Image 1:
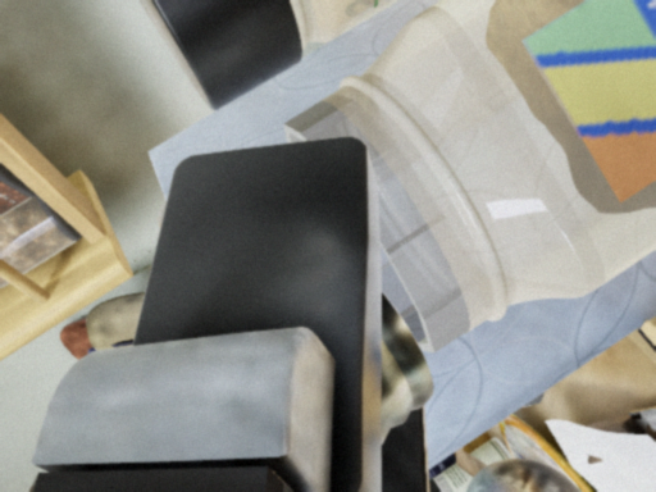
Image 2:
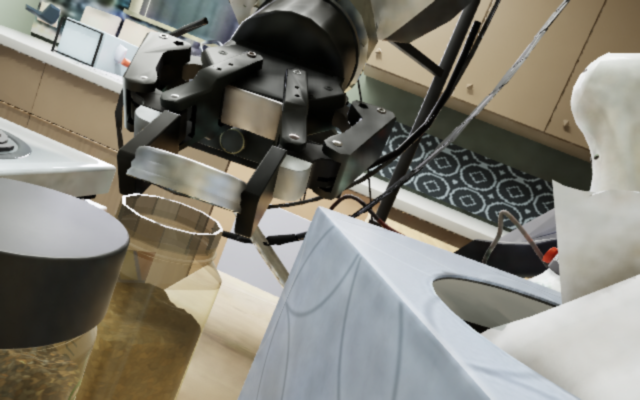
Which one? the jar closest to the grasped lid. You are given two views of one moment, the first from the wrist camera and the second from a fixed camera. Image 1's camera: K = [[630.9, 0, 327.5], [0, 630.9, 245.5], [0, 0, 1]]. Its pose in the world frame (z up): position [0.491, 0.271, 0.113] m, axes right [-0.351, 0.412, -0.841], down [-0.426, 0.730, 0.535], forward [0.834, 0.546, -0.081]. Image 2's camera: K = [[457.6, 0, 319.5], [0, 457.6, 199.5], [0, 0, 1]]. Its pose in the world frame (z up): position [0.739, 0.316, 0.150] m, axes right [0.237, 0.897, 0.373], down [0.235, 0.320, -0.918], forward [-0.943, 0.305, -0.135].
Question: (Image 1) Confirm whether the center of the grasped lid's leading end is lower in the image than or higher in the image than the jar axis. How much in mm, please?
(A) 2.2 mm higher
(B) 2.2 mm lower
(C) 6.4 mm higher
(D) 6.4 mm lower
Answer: B
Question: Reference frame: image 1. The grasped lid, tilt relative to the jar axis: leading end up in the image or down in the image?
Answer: up
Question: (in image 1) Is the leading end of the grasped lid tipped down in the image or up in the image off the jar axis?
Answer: up
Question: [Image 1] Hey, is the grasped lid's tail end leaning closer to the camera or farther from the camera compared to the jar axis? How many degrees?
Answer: 11 deg closer
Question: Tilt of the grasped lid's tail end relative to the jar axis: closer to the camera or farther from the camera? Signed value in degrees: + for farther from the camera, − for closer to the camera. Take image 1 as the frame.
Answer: -11
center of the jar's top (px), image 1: (355, 240)
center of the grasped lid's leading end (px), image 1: (318, 282)
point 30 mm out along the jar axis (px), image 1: (174, 356)
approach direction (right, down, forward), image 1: [0.84, -0.53, 0.08]
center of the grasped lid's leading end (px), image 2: (185, 195)
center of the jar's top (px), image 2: (173, 213)
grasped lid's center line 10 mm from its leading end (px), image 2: (194, 170)
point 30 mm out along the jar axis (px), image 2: (201, 138)
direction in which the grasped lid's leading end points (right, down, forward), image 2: [-0.32, 0.94, -0.10]
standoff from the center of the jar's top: 7.7 mm
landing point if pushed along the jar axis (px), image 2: (178, 213)
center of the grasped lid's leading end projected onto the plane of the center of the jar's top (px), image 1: (363, 253)
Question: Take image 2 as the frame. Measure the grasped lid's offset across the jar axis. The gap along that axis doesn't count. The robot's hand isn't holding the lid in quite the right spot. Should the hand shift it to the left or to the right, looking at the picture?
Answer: It should shift it to the left.
